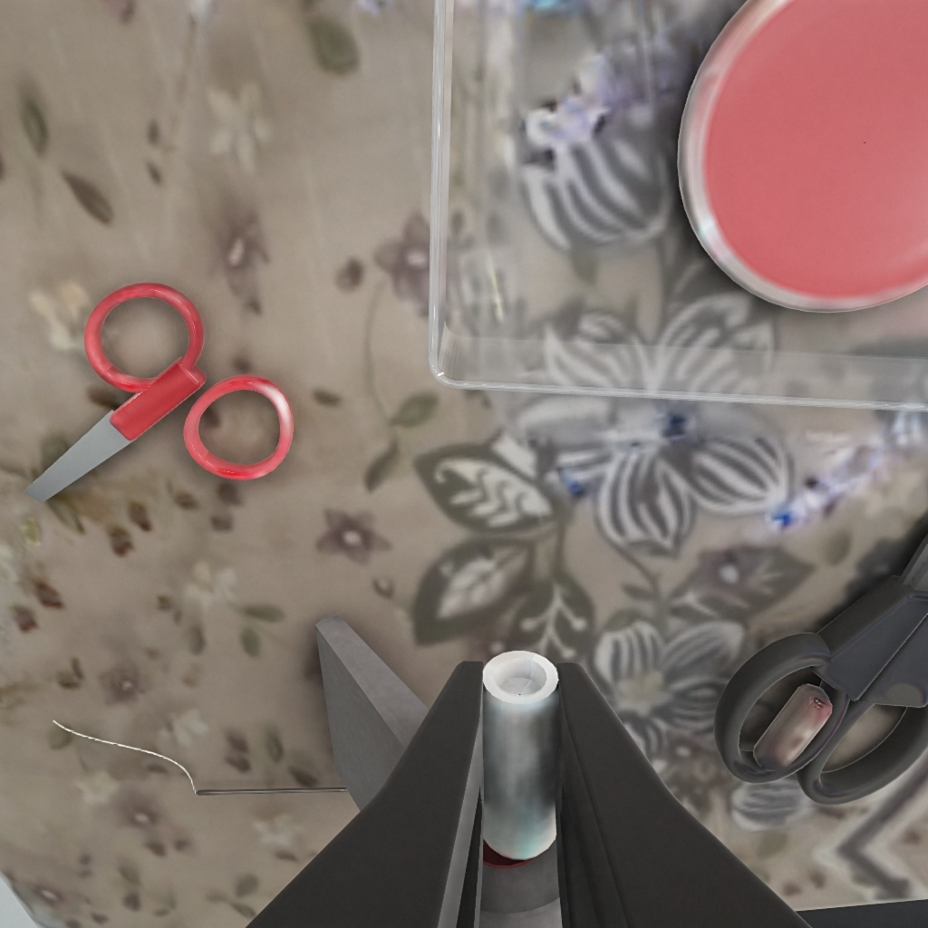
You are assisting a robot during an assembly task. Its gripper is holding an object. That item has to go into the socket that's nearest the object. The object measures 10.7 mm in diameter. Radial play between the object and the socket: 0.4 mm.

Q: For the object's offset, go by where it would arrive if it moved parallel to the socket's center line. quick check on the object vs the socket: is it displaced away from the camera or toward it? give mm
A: toward the camera, 2.0 mm
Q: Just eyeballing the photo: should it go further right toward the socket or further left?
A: It should go further left.
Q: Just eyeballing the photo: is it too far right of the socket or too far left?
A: It's too far right.
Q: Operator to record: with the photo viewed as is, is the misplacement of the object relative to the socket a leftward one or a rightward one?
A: Rightward
